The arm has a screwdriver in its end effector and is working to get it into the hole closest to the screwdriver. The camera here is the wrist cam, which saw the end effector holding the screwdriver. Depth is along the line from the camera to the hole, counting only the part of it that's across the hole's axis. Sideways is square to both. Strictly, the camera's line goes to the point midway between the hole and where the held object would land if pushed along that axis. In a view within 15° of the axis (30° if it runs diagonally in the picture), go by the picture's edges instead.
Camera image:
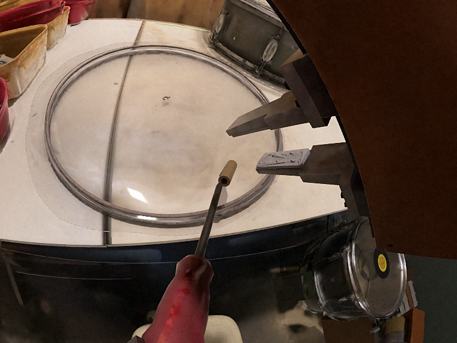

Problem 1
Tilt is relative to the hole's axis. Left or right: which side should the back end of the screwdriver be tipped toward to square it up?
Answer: Left
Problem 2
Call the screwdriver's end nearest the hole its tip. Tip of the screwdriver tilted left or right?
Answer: Left
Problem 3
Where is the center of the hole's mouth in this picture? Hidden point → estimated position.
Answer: (224, 181)
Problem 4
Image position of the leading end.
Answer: (220, 181)
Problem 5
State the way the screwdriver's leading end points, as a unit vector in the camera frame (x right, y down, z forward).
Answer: [0.12, -0.49, 0.87]
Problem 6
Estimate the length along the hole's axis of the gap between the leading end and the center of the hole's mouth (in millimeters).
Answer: 3 mm
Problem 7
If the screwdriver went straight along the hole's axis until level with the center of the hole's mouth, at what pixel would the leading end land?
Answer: (221, 180)
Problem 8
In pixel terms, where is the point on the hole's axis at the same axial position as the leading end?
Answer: (223, 182)
